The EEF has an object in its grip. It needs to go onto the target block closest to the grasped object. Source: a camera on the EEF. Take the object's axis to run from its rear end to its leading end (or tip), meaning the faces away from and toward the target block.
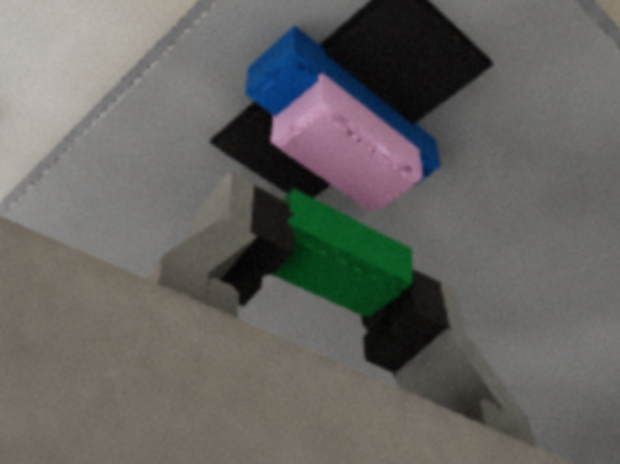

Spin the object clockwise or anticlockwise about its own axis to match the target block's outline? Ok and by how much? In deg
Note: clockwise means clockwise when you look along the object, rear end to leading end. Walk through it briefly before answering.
Across its leading end, its midline runs from (273,207) to (391,265)
Matched to the target block, that would run from (281,201) to (383,270)
So it's rolled about 10° anticlockwise
So: 10 degrees clockwise
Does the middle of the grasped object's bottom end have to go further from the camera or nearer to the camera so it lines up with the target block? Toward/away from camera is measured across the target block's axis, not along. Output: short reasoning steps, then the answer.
Leading end at (334,237), target block at (349,166)
Gap along the axis ≈ 8.6 mm
Pushed straight on, it lands at (334,209)
Its miss has a component of 42.3 px further from the camera
Scale that way ≈ 3.13 px/mm
Offset = 42.3 / 3.13 = 13.5 mm
So: nearer
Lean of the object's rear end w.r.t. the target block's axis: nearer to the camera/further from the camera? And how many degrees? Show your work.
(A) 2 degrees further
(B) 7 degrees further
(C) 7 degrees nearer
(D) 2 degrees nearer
If it were straight, the object would be seen about 49° from end-on
It's seen about 51° from end-on
Its rear end leans 51 - 49 = 2° further from the camera, so its leading end points nearer to the camera
So: A
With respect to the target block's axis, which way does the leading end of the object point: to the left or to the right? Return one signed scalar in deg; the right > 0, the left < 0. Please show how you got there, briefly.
Leading end at (334,237)
10 mm back along its center line: (331,274)
If it were straight, that would be at (335,273)
The difference has a component of 4.5 px to the left
At about 4.68 px/mm, that's 4.5 / 4.68 = 1.0 mm
Its rear end leans asin(1.0 / 10) = 6° that way, so its leading end points to the right
So: +6
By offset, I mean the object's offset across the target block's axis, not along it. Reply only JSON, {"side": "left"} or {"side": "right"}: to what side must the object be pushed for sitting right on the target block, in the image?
{"side": "right"}
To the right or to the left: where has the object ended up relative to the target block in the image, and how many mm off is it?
To the left, 3.7 mm
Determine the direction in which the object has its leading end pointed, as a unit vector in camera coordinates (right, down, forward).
[0.05, -0.73, 0.69]
